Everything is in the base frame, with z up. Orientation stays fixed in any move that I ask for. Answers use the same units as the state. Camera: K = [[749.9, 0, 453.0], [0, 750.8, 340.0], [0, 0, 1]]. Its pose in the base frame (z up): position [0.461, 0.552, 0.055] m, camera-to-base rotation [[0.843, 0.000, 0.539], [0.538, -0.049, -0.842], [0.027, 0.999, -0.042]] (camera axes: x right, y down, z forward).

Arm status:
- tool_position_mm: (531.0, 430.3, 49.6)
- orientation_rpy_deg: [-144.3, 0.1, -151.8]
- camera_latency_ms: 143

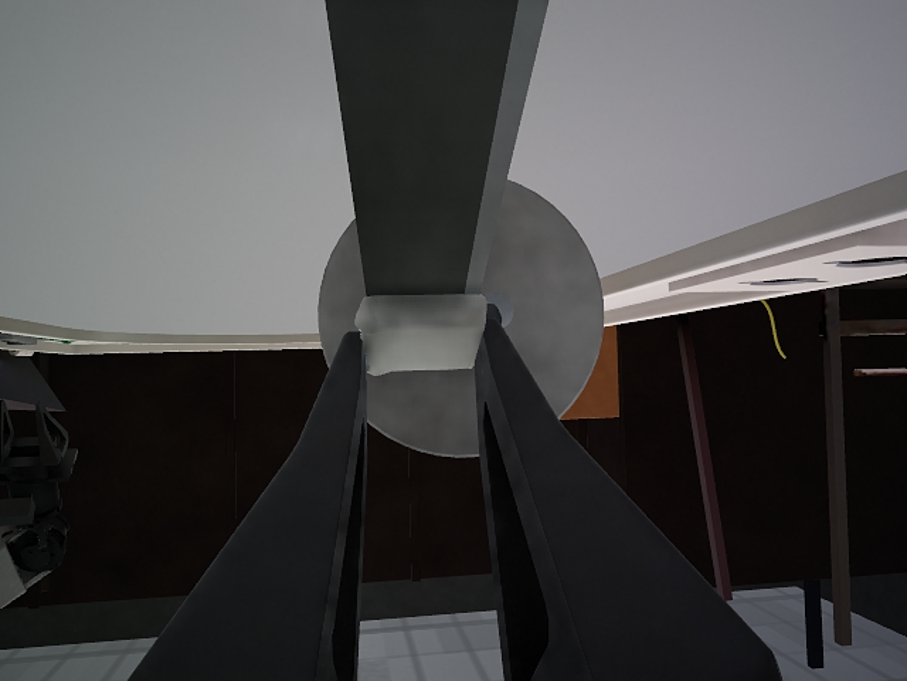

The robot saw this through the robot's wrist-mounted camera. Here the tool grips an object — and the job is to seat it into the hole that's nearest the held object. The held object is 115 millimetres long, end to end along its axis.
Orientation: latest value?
[-144.3, 0.1, -151.8]
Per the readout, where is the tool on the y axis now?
430.3
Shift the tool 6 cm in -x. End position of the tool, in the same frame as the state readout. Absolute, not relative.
(471.0, 430.3, 49.6)
